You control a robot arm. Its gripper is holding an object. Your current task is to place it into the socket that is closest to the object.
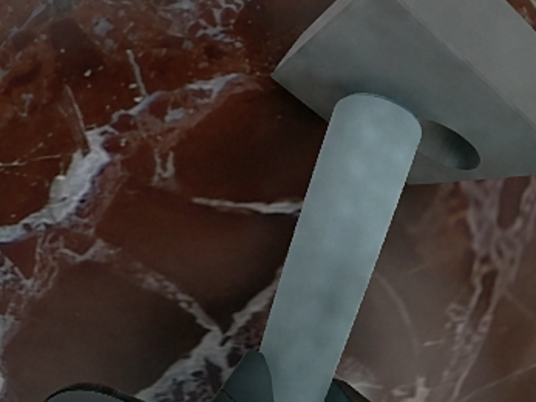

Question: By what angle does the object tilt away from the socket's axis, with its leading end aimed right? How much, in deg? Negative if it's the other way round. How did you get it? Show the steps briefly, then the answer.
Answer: Leading end at (380, 115)
50 mm back along its center line: (327, 268)
If it were straight, that would be at (293, 256)
The difference has a component of 36.9 px right
At about 3.7 px/mm, that's 36.9 / 3.7 = 10.0 mm
Its rear end leans asin(10.0 / 50) = 12° that way, so its leading end points left
Answer: -12

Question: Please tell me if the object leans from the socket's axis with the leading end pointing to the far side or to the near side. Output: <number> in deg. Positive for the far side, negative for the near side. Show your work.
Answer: If it were straight, the object would be seen about 67° from end-on
It's seen about 59° from end-on
Its rear end leans 67 - 59 = 8° to the near side, so its leading end points to the far side
Answer: 8

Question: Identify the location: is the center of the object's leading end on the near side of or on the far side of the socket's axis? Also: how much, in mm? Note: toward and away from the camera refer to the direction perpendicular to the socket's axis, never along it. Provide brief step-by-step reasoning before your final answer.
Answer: Leading end at (380, 115), socket at (439, 145)
Gap along the axis ≈ 4.3 mm
Pushed straight in, it lands at (387, 104)
Its miss has a component of 9.2 px to the near side
Scale that way ≈ 1.3 px/mm
Offset = 9.2 / 1.3 = 7.1 mm
Answer: near side, 7.1 mm
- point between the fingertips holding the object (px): (281, 380)
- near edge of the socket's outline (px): (452, 129)
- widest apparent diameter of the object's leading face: 83 px
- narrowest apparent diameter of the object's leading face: 43 px
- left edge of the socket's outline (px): (401, 123)
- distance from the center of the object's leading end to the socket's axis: 22.2 mm
